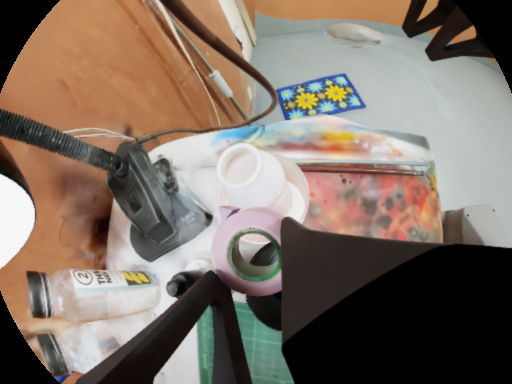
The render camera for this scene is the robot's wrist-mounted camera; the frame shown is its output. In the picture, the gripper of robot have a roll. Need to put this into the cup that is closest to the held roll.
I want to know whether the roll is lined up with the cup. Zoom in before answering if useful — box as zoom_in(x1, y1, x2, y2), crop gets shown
zoom_in(140, 110, 390, 360)
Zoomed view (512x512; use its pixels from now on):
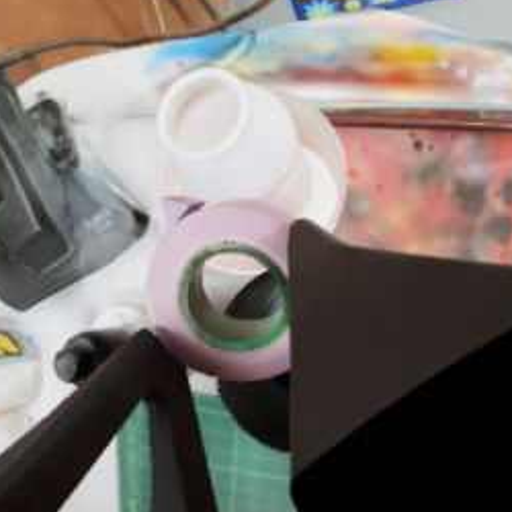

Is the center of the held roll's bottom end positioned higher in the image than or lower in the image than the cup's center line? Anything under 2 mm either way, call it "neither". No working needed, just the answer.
Higher

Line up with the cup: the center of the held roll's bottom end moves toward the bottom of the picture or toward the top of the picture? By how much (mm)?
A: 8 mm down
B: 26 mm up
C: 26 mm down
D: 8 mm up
C

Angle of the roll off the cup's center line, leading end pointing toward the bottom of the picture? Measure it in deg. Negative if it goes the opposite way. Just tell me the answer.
-14

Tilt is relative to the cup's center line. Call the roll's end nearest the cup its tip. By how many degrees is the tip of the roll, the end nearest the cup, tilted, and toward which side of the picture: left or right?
3° to the left

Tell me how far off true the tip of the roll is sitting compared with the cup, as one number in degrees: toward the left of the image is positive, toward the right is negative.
3°
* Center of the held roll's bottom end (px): (246, 279)
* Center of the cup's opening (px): (315, 363)
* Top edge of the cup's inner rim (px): (314, 260)
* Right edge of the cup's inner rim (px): (421, 358)
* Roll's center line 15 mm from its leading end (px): (233, 295)
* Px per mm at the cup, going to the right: 3.4
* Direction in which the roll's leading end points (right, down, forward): [0.22, 0.03, 0.98]
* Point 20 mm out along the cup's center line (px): (307, 381)
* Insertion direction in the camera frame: [0.28, 0.27, 0.92]
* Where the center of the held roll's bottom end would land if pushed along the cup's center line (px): (261, 278)
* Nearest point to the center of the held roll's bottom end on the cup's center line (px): (308, 378)
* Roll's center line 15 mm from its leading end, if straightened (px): (228, 279)
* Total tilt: 15°
